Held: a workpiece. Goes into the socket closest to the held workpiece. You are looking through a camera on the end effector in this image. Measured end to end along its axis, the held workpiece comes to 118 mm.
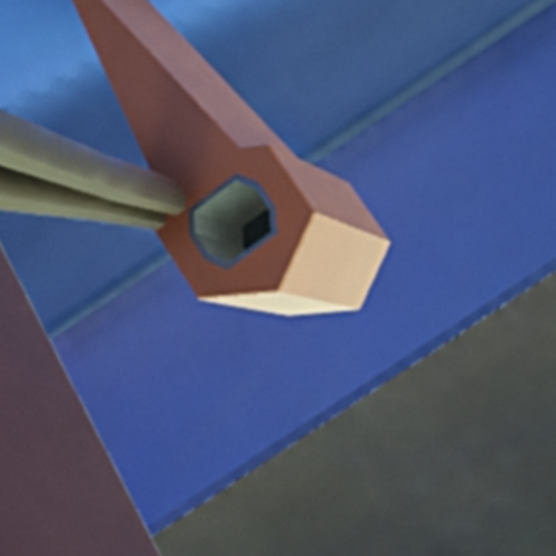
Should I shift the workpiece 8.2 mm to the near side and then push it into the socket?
Yes. It's already straight, so go ahead.
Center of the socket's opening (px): (232, 221)
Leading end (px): (159, 202)
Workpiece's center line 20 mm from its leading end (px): (87, 184)
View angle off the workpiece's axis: 22°
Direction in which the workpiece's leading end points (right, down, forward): [0.42, 0.12, 0.90]
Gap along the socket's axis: 1.6 mm
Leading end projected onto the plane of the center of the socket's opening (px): (165, 203)
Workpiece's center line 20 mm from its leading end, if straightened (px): (87, 179)
